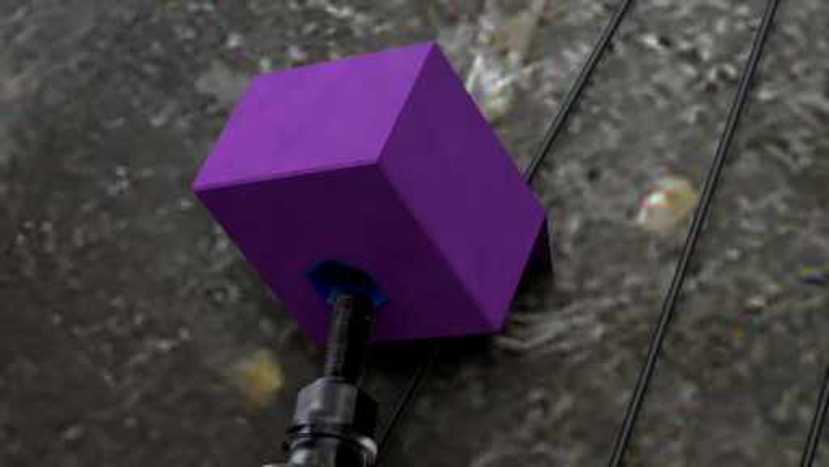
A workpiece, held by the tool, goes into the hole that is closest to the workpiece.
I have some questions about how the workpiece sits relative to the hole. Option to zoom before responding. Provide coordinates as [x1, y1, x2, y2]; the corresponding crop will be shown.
[170, 147, 490, 467]
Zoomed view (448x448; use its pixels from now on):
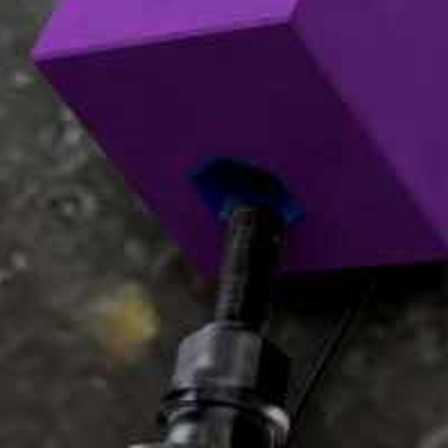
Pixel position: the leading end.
(258, 213)
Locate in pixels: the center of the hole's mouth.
(246, 196)
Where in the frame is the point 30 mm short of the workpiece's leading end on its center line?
(222, 425)
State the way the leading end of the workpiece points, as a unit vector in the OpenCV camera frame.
[0.14, -0.86, 0.50]
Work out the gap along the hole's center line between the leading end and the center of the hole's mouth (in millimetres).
2.1 mm
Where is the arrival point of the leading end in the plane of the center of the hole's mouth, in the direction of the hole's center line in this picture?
(264, 200)
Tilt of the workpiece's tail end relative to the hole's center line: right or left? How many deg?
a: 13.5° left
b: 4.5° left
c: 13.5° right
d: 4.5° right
c
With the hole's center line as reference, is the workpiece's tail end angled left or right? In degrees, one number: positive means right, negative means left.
13.5
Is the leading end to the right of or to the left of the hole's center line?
right
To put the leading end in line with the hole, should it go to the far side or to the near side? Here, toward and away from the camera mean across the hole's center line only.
far side
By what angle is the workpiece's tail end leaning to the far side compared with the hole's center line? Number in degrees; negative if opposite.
5.6
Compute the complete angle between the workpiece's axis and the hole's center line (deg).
14.6°
